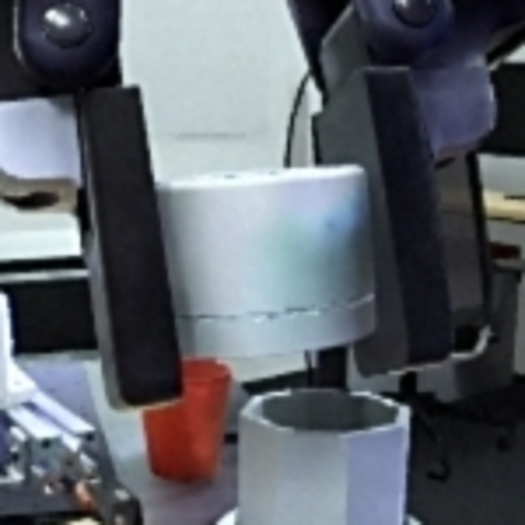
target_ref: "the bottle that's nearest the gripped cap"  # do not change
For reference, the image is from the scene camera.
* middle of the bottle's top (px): (326, 410)
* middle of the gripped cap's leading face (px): (261, 334)
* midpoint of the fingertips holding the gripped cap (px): (278, 388)
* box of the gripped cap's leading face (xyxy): [147, 314, 376, 359]
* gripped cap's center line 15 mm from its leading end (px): (251, 219)
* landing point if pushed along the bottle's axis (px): (260, 426)
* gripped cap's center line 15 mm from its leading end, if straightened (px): (262, 219)
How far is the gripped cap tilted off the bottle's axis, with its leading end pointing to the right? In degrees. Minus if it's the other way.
5.1
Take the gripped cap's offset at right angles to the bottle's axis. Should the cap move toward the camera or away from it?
away
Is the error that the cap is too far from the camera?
No
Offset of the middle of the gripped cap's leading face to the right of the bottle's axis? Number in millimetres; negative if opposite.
-9
